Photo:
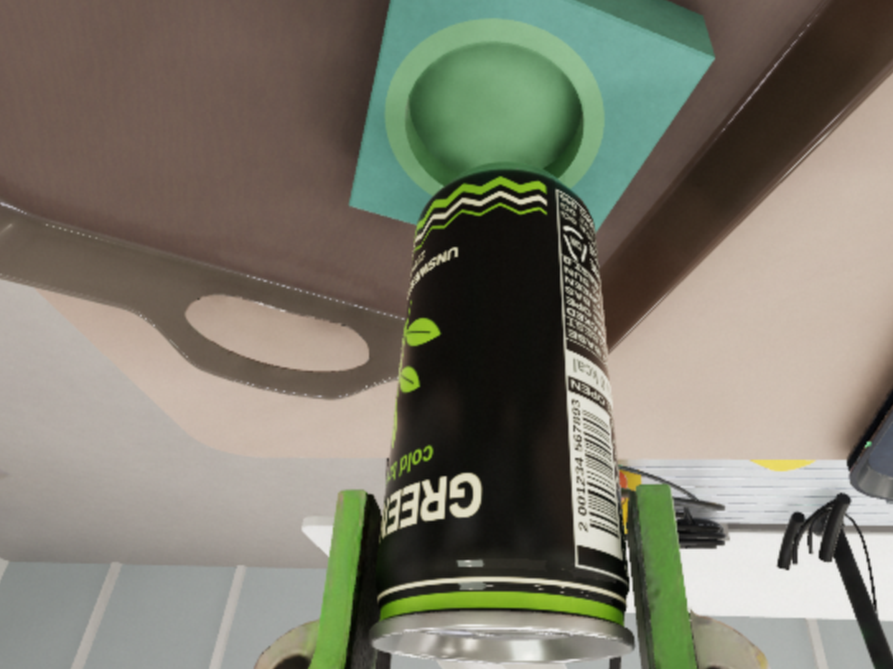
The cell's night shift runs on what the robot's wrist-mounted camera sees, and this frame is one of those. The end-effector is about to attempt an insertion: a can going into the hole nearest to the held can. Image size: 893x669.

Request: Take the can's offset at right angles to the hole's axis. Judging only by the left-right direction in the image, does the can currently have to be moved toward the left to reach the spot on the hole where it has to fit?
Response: Yes

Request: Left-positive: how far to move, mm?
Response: 5 mm

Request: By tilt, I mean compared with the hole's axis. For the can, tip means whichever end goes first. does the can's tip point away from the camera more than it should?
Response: no

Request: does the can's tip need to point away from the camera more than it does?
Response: yes

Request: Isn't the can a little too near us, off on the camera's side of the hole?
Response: No

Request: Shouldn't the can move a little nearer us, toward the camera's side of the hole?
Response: Yes
